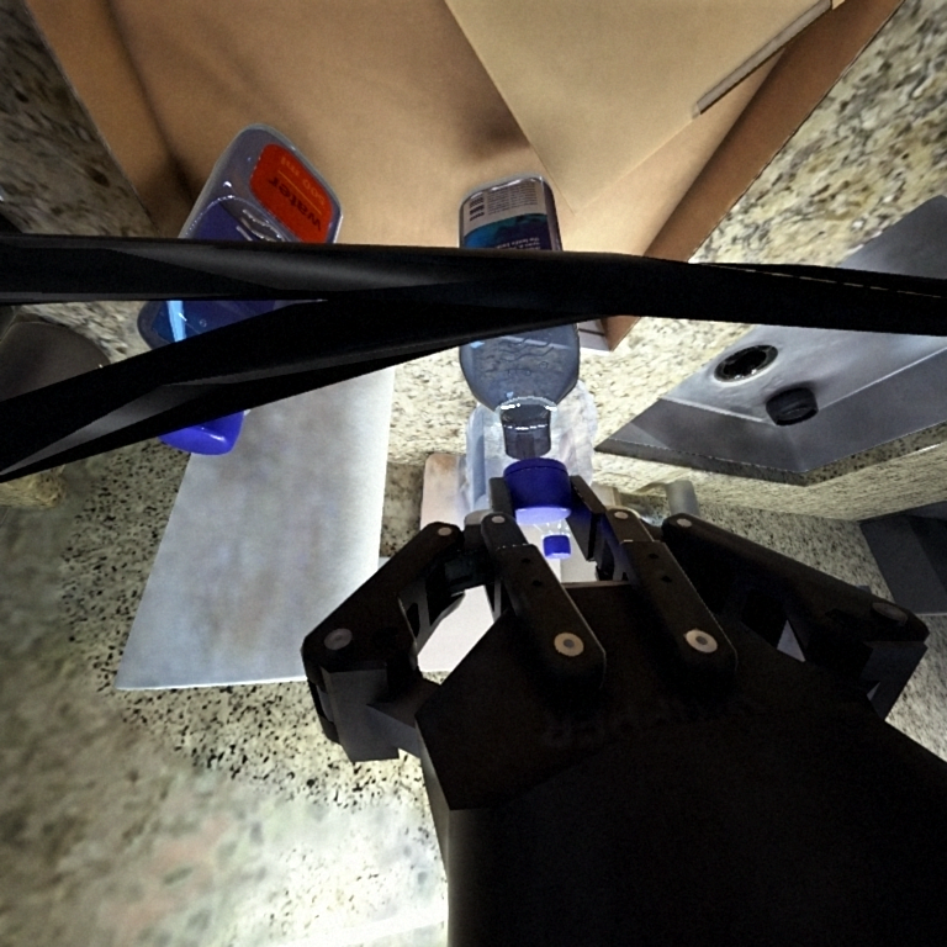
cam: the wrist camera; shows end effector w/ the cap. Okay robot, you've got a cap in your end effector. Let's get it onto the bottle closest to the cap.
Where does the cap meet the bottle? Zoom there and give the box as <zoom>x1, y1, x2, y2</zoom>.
<zoom>470, 410, 610, 550</zoom>
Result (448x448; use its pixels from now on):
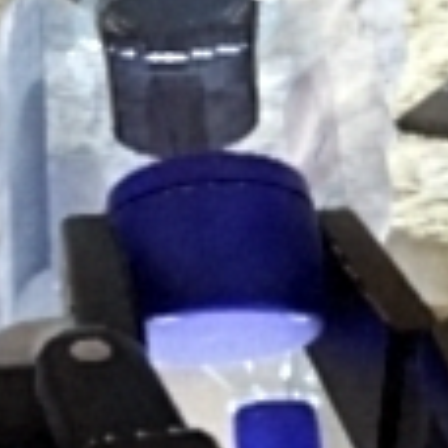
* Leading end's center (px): [204, 193]
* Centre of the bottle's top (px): [185, 125]
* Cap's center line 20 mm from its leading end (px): [217, 328]
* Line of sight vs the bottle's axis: 62.4°
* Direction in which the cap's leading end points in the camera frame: [-0.02, -0.92, 0.40]
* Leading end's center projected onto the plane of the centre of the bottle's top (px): [196, 108]
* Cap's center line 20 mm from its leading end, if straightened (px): [217, 327]

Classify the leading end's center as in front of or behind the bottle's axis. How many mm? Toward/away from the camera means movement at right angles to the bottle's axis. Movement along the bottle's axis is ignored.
In front, 4.9 mm

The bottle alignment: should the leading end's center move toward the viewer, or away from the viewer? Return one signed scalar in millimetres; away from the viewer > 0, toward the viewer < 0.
4.9
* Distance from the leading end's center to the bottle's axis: 5.2 mm
